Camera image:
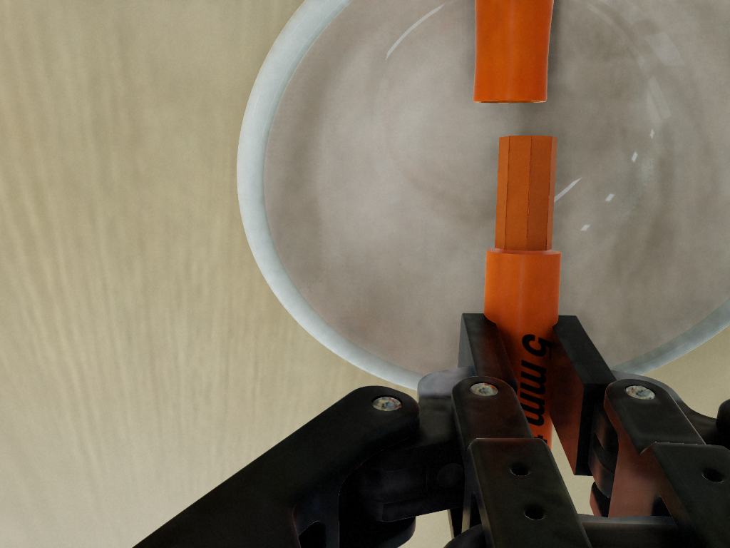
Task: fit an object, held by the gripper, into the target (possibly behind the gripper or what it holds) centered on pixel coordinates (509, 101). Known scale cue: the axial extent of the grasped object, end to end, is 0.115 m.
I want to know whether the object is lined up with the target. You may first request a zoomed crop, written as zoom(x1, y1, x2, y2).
zoom(360, 70, 650, 360)
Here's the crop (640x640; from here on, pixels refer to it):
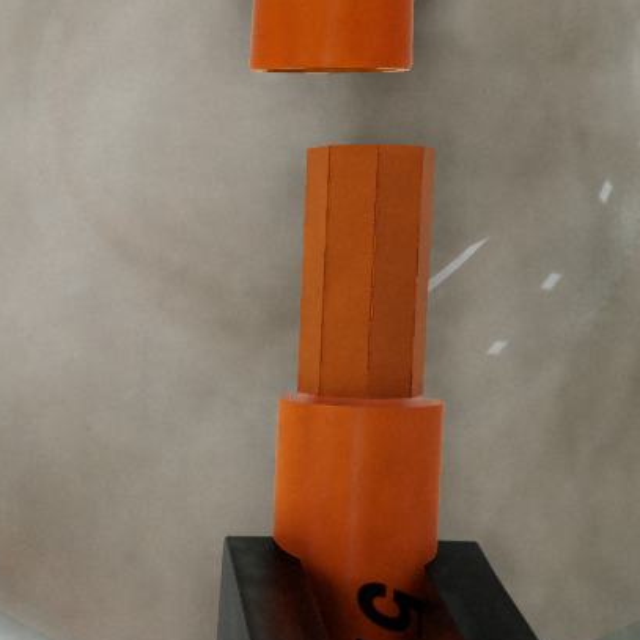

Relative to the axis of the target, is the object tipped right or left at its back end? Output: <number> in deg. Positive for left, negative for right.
0

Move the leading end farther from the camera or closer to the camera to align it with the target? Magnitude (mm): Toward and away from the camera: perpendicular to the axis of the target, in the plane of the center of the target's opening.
Unclear from this view: probably between 1.0 mm closer and 19.0 mm farther. I'd look again from closer, or from another side.

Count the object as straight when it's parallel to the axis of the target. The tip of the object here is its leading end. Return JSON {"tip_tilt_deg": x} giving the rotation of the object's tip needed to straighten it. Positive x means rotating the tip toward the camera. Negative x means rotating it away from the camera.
{"tip_tilt_deg": 5}

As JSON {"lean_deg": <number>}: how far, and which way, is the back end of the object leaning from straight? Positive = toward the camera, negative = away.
{"lean_deg": 5}

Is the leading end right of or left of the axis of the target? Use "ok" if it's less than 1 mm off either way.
Right
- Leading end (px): [371, 149]
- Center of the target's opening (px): [329, 70]
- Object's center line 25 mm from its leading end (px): [360, 380]
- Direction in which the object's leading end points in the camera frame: [0.02, -0.99, -0.13]
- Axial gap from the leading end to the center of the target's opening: 8.4 mm
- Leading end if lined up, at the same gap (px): [325, 148]
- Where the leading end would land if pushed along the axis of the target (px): [375, 68]
